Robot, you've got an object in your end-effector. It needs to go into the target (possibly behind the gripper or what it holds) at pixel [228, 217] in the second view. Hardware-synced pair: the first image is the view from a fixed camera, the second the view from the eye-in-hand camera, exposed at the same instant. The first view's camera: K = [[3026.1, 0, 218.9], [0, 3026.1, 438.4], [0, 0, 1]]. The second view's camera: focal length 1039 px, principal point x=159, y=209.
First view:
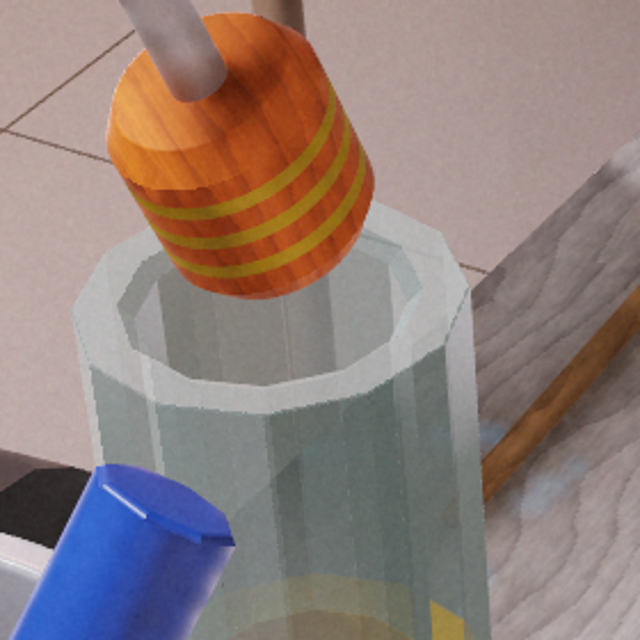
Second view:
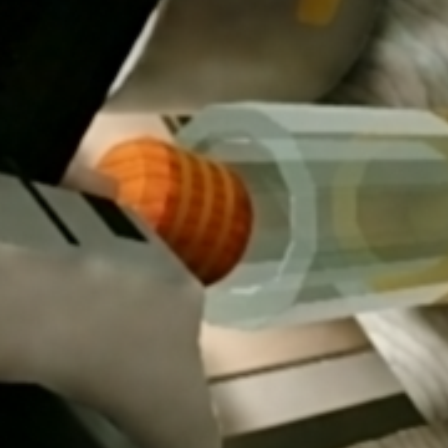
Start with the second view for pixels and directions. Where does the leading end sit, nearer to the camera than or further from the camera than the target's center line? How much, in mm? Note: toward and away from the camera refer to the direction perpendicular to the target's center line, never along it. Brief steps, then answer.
The second view: leading end at x=218, y=233, target at x=228, y=217
The first view: leading end at x=281, y=231, target at x=269, y=296
Let g be the gap along the axis, d the offset away from the second view's camera, and s the offset downward in the second view
s ≈ 3.2 mm
In the second view it looks 2.2 mm out along the axis: 0.7 g + 0.71 d - 0.01 s = 2.2
In the first view it looks 7.5 mm out along the axis: 0.83 g - 0.54 d + 0.14 s = 7.5
Solving: g = 6.4 mm, d = -3.2 mm
Final answer: 3.2 mm nearer
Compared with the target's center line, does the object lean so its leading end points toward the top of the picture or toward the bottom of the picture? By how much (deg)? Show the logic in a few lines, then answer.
Leading end at x=218, y=233
30 mm back along its center line: x=91, y=188
If it were straight, that would be at x=98, y=242
The difference has a component of 54.6 px toward the top of the picture
At about 5.55 px/mm, that's 54.6 / 5.55 = 9.8 mm
Its rear end leans asin(9.8 / 30) = 19° that way, so its leading end points toward the bottom of the picture
Final answer: 19 deg down
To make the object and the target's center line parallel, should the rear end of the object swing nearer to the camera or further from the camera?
Nearer
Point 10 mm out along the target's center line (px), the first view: x=261, y=225
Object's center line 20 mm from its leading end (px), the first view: x=218, y=115
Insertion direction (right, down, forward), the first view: [0.10, 0.80, 0.59]
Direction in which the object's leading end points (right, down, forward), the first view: [0.37, 0.60, 0.70]
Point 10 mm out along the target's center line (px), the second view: x=192, y=219
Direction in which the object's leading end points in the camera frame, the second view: [0.80, 0.29, 0.53]
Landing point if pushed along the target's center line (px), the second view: x=240, y=232
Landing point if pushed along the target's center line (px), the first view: x=286, y=276
